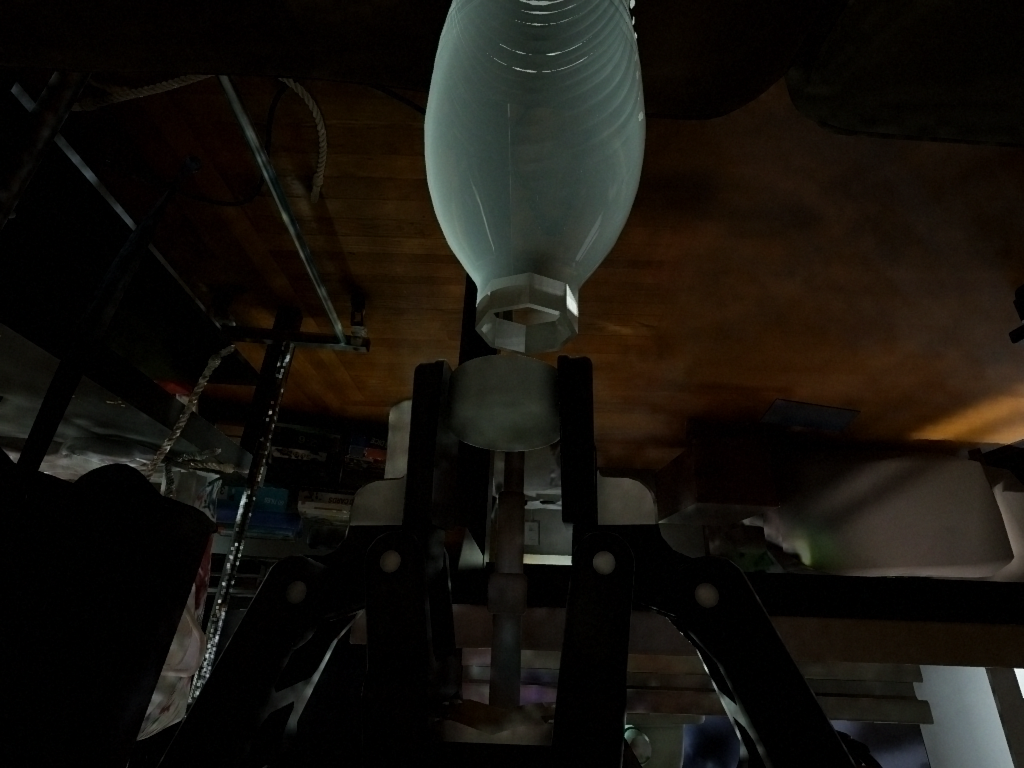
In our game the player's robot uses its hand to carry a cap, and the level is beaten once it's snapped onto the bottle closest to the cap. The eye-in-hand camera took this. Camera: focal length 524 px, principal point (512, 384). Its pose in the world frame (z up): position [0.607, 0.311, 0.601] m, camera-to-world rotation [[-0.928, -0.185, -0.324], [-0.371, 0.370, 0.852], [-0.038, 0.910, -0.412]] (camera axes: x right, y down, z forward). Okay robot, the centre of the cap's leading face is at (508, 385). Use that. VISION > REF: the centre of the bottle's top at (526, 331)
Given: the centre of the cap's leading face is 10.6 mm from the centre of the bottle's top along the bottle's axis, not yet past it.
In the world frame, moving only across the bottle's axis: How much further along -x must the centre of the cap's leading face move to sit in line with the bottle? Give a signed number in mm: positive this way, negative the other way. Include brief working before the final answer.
Move right ≈ 3.9 mm, along [-0.93, -0.36, 0.00]
Move to the far side ≈ -8.7 mm, along [-0.36, 0.93, 0.00]
x: 3.9 × -0.93 + -8.7 × -0.36 = -0.5 mm
Answer: 0.5
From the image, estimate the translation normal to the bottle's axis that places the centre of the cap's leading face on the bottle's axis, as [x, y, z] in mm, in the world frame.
[-0.5, -9.5, 0.0]
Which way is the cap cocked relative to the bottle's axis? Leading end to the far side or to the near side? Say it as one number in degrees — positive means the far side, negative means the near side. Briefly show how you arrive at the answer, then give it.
If it were straight, the cap would be seen about 66° from end-on
It's seen about 61° from end-on
Its back end leans 66 - 61 = 5° to the near side, so its leading end points to the far side
Answer: 5
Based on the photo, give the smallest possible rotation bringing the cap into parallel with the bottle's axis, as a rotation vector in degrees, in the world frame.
[-5, -2, 0]
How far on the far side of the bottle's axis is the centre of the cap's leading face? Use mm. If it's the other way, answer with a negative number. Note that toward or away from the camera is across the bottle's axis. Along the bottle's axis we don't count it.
8.7
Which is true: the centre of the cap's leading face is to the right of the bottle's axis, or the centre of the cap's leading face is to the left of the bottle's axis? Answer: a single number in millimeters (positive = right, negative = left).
-3.9
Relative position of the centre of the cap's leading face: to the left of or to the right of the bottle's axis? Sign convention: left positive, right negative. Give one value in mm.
3.9
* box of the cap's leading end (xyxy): [448, 353, 568, 412]
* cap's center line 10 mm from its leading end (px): (506, 422)
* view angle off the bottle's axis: 60 deg
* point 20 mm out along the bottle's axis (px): (524, 409)
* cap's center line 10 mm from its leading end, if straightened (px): (506, 423)
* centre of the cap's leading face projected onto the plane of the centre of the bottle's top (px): (510, 348)
